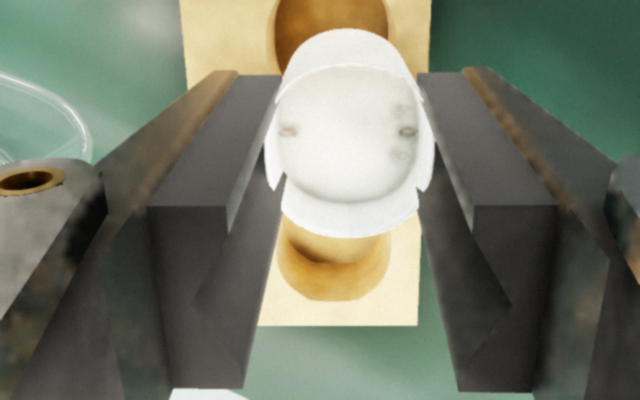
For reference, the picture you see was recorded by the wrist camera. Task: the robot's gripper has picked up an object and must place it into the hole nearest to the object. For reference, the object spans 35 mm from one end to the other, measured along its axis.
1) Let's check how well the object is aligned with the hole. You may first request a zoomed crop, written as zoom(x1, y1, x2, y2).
zoom(140, 0, 510, 370)
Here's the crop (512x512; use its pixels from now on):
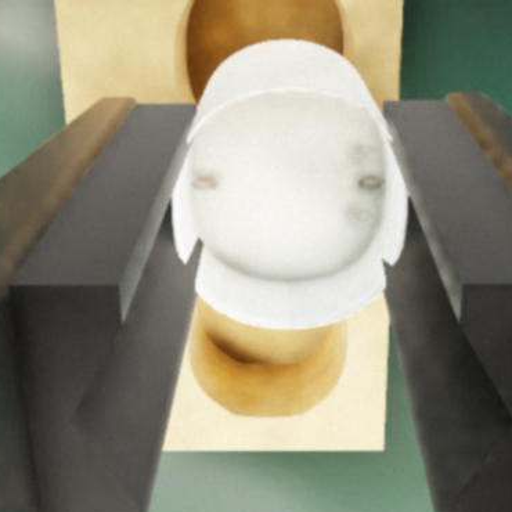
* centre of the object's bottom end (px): (284, 139)
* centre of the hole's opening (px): (264, 72)
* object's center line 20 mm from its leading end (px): (287, 178)
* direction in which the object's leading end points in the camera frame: [0.02, -0.41, 0.91]
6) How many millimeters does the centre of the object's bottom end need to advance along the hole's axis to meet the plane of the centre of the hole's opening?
Hard to tell from nearly end-on: probably 1 to 16 mm. A look from the side would settle it.
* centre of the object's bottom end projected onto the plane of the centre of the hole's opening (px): (284, 129)
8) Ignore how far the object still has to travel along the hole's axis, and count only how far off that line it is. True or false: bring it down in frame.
False
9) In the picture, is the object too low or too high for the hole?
It's too low in the picture.
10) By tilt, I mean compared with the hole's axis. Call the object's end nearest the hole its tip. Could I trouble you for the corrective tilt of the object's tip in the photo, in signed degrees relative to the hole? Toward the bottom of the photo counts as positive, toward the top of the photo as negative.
+3°
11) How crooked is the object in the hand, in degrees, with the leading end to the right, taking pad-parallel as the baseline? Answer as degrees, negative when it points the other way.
-1
